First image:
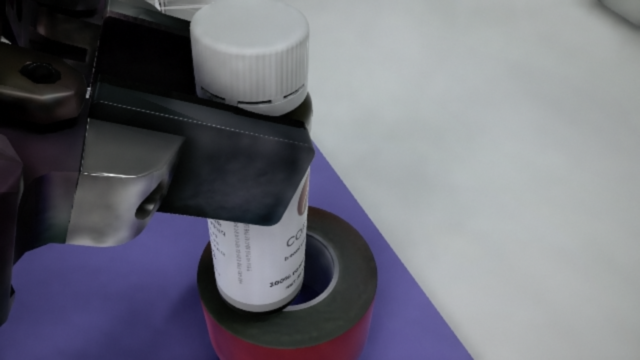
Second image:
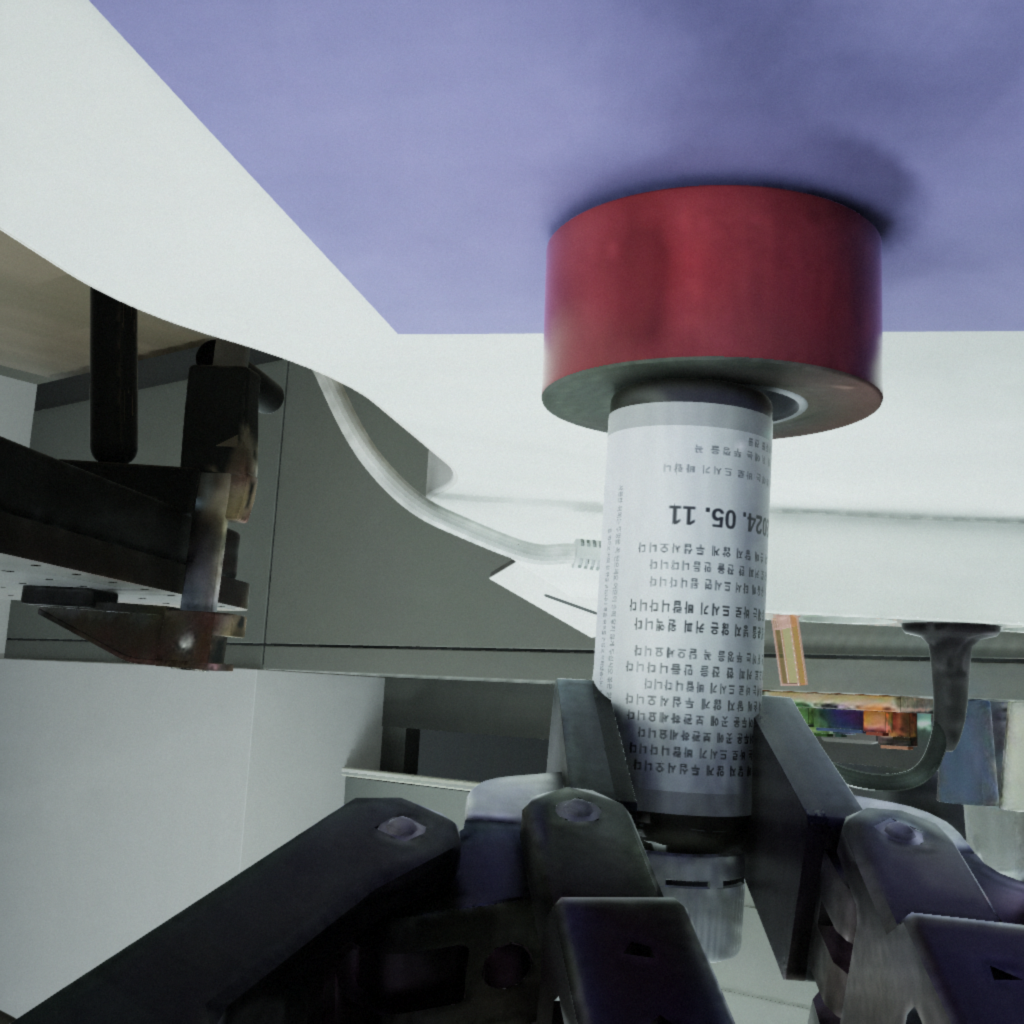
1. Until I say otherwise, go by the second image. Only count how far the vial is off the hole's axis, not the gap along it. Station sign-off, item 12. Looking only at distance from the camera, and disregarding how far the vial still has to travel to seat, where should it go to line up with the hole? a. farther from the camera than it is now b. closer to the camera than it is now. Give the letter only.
a
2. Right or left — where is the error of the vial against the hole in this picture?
Left
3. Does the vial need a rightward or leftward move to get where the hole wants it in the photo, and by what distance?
Rightward, 3 mm
